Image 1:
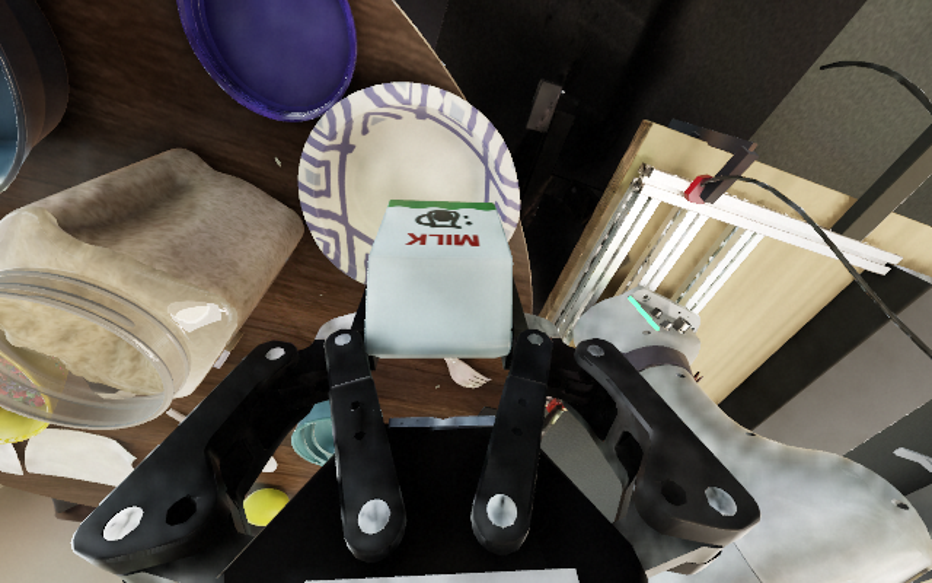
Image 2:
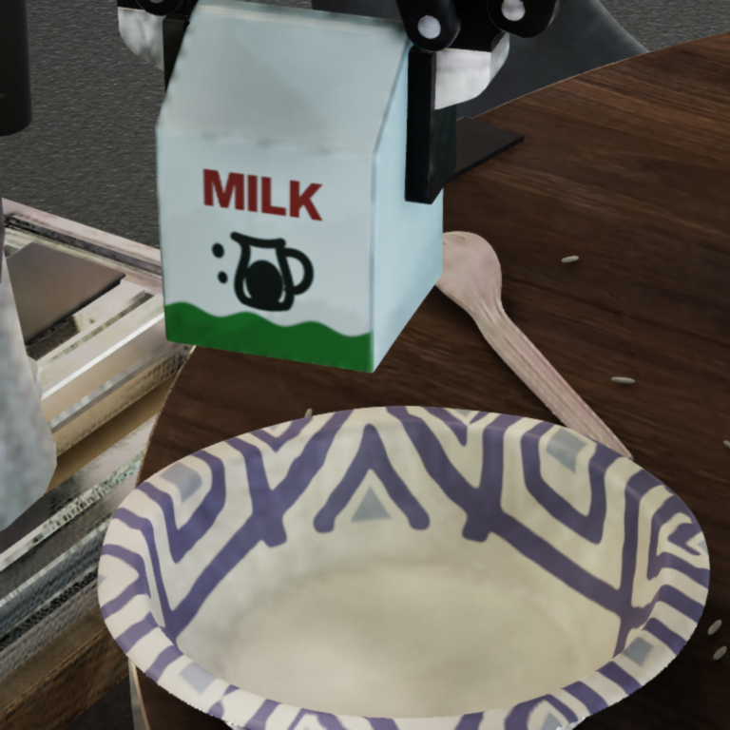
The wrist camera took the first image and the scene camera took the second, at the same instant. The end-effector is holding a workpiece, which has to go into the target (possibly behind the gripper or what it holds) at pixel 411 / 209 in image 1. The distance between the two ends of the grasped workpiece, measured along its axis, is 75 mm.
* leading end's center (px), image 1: (441, 246)
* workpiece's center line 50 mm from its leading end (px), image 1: (441, 304)
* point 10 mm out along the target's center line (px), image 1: (410, 215)
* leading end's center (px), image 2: (306, 310)
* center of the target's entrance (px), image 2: (403, 557)
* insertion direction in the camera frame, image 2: [0.01, 0.87, 0.50]
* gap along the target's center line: 70.7 mm
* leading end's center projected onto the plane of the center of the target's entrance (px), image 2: (312, 562)
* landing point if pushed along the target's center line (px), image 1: (441, 197)
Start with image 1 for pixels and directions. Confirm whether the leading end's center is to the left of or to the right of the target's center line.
right
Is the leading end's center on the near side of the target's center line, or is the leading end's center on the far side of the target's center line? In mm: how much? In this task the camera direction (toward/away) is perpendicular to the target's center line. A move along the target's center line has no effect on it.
near side, 11.0 mm
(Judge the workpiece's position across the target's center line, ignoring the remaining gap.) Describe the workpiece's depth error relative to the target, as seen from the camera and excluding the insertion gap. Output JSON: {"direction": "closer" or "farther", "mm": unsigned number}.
{"direction": "closer", "mm": 11.0}
